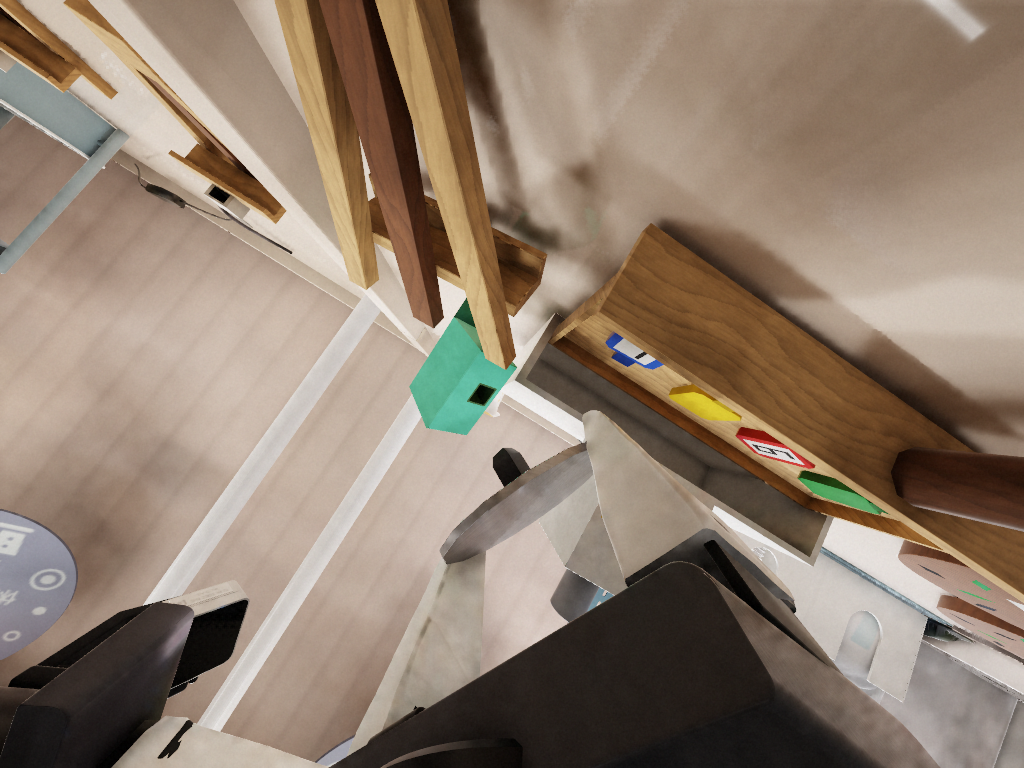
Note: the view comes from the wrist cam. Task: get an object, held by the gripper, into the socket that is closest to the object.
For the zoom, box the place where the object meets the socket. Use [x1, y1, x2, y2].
[400, 350, 590, 540]
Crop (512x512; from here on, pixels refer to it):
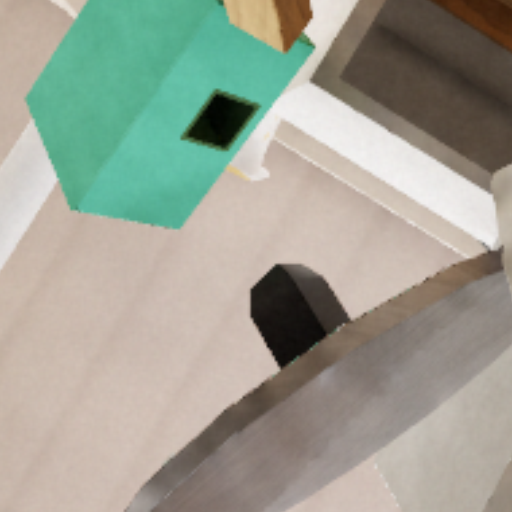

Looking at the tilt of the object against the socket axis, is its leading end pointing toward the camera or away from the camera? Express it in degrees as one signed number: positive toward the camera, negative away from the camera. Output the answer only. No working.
12

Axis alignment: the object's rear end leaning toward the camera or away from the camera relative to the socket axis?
away

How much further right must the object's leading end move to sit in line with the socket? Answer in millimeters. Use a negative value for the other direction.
7

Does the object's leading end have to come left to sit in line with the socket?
no

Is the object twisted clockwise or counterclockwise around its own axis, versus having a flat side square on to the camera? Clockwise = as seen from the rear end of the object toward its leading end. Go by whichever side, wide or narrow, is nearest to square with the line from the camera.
counterclockwise
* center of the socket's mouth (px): (221, 121)
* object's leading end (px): (275, 275)
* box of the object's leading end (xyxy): [243, 260, 305, 292]
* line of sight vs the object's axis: 70°
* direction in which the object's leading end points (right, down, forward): [-0.51, -0.70, 0.50]
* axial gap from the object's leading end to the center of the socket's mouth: 35 mm
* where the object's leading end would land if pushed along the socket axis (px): (192, 140)
